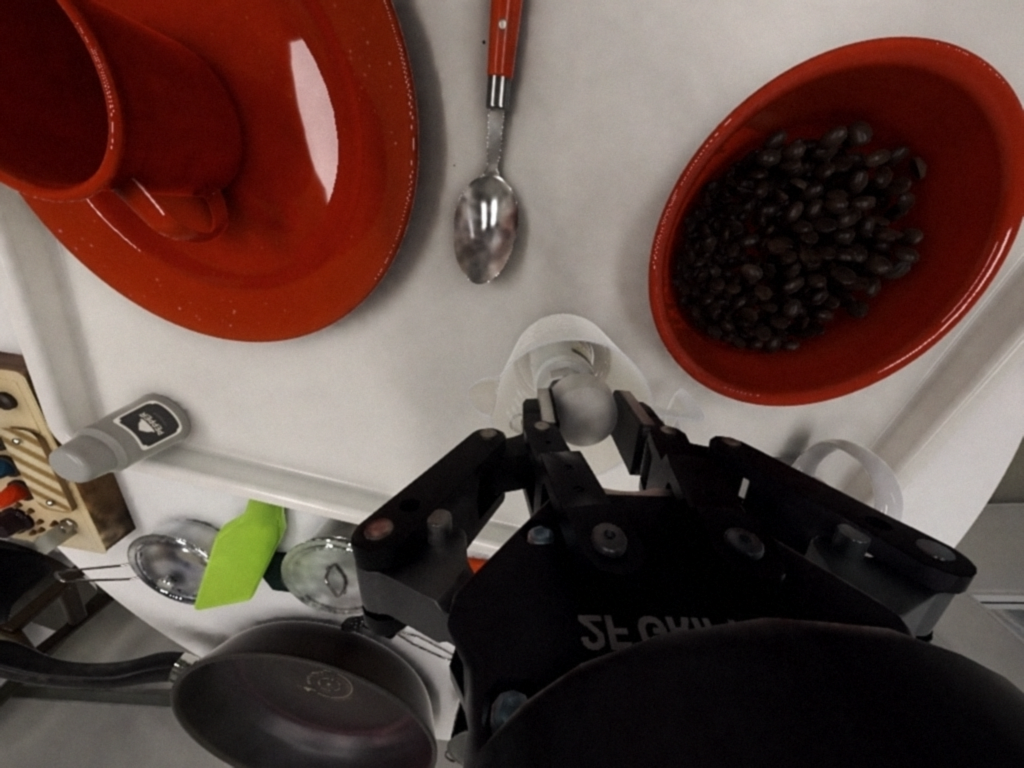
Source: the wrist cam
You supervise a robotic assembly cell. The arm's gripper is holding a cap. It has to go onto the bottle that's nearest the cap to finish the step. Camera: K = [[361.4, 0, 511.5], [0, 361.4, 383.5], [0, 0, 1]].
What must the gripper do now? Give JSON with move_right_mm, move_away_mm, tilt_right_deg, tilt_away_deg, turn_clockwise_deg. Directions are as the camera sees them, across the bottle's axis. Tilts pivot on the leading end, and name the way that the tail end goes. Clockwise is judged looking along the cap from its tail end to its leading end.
{"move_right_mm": -6.1, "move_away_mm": 7.3, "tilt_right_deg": -4, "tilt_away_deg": 3, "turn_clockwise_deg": 0}
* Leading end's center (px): [579, 405]
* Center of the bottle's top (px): [565, 395]
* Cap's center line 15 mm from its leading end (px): [585, 419]
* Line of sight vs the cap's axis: 26°
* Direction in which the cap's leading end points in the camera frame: [0.01, -0.35, 0.94]
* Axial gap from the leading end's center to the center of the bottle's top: 27.5 mm
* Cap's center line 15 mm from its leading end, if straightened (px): [583, 421]
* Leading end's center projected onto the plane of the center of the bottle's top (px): [574, 382]
